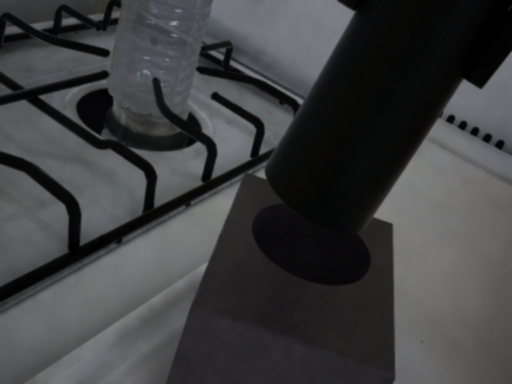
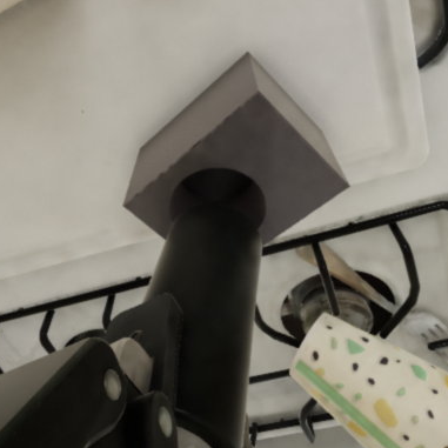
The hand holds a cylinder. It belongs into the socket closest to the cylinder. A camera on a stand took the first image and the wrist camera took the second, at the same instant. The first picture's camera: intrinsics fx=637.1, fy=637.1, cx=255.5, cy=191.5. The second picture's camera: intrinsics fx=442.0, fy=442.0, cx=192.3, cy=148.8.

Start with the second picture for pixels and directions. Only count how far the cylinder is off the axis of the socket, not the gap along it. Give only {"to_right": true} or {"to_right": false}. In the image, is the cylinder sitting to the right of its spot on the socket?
{"to_right": false}
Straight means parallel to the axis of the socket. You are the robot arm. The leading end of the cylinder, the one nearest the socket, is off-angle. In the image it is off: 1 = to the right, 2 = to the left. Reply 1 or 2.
1
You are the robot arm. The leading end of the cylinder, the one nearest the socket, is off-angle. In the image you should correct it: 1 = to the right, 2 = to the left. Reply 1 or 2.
2
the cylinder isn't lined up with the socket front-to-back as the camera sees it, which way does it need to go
forward, toward the camera
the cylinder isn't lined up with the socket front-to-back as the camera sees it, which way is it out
back, away from the camera
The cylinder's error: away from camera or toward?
Away from the camera.
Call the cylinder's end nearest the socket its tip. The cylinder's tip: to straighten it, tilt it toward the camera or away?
Toward, by 4.6°.
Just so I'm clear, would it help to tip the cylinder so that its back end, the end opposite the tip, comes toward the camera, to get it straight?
No
